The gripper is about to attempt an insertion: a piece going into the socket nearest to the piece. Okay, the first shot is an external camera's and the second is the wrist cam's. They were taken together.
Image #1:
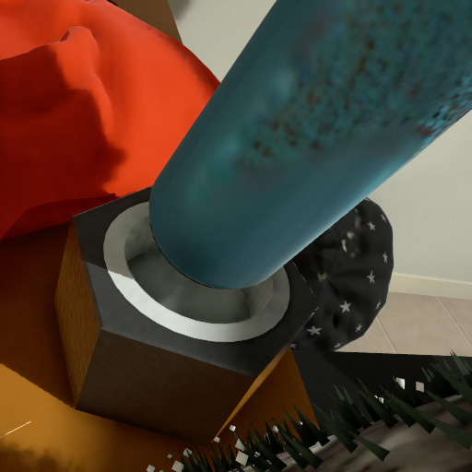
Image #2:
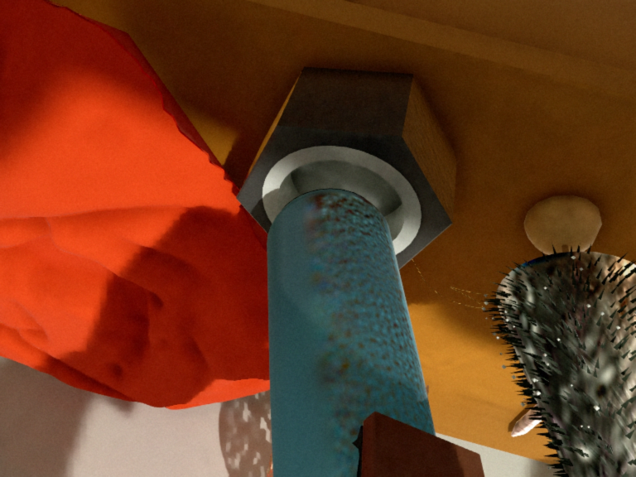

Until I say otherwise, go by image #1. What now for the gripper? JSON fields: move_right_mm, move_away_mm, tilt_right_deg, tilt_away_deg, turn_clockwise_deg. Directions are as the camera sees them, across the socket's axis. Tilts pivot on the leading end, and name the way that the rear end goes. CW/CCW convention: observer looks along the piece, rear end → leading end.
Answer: {"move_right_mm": 1.7, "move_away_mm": -2.3, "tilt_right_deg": -12, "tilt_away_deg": 12, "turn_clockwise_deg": 0}
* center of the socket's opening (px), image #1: (202, 261)
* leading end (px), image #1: (209, 231)
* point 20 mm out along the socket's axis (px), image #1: (224, 212)
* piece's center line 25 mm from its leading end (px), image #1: (253, 183)
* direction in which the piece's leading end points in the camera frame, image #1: [-0.50, 0.50, 0.71]
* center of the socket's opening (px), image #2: (339, 211)
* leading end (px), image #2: (326, 229)
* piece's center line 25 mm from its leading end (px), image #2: (333, 281)
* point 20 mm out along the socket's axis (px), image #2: (328, 251)
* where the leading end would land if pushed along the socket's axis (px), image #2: (332, 210)
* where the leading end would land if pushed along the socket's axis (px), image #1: (199, 254)
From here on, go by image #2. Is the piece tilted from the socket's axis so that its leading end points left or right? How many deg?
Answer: 16 degrees left
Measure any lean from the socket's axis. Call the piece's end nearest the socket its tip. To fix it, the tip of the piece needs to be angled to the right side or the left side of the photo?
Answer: It needs to be angled to the right side.
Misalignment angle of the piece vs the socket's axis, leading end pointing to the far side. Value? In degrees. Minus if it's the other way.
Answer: 6
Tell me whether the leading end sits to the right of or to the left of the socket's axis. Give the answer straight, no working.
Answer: left
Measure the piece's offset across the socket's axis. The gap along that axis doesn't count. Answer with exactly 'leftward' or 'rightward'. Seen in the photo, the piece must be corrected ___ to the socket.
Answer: rightward
